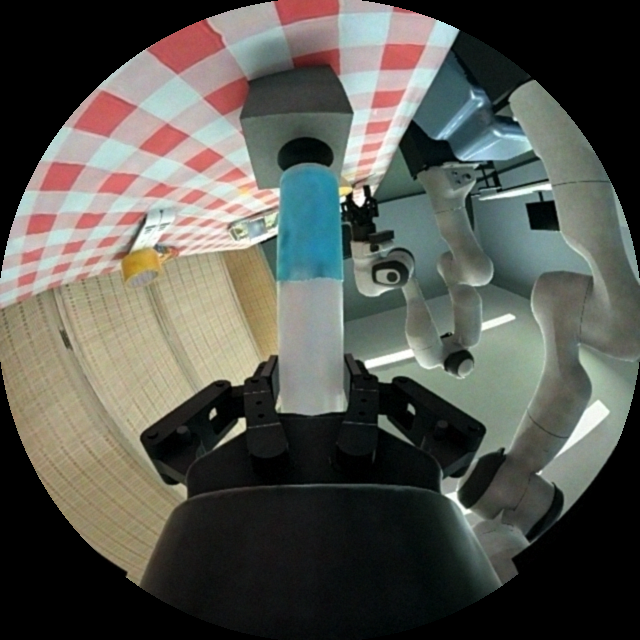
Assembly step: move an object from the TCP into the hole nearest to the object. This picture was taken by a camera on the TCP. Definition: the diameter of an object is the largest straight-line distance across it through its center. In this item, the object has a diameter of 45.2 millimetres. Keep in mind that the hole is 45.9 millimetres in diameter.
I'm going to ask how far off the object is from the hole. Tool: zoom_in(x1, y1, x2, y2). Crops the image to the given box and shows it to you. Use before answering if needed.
zoom_in(140, 100, 480, 440)
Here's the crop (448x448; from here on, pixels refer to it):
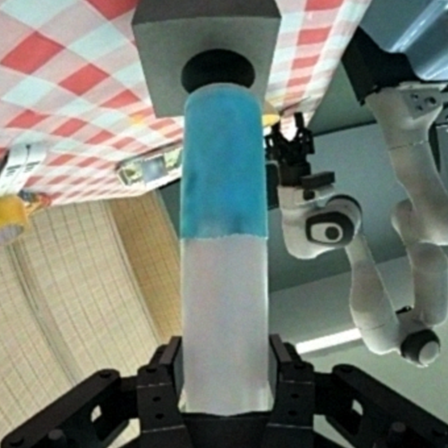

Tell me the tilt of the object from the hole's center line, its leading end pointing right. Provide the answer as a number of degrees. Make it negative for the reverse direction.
+3

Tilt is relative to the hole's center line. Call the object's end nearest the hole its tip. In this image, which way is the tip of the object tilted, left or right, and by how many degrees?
Right, 3 degrees

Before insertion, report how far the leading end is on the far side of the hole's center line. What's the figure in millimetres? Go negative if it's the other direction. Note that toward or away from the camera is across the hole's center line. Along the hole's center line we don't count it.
+5.1

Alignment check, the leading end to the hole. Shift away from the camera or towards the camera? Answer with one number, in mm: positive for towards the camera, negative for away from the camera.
+5.1

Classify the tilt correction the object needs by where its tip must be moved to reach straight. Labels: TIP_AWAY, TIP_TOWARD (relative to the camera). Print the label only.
TIP_AWAY

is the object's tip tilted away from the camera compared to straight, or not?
no
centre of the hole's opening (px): (217, 77)
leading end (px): (223, 103)
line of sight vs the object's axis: 54°
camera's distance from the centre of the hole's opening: 19.6 cm
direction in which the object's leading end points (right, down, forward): [-0.02, -1.00, 0.00]
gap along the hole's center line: 19.4 mm
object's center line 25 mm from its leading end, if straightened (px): (225, 134)
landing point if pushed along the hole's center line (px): (221, 82)
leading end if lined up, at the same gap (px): (219, 97)
